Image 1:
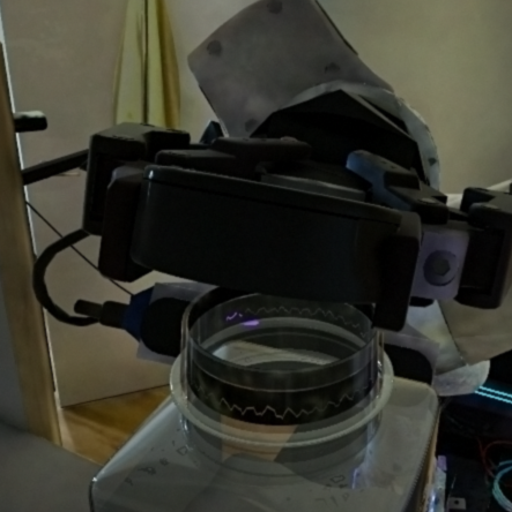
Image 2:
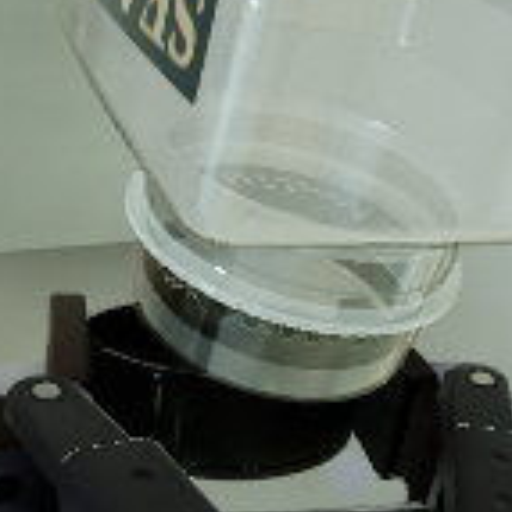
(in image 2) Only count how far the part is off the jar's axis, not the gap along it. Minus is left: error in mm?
-7 mm

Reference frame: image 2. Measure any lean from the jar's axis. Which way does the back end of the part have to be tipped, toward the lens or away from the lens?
Away from the lens

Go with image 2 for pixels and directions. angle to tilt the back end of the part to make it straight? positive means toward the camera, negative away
-19°

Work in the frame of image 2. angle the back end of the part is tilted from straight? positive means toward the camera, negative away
+19°

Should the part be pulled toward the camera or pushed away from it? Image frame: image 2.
pulled

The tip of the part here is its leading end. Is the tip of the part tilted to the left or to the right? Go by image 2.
The tip is tilted to the left.

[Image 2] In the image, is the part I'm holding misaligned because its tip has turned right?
No
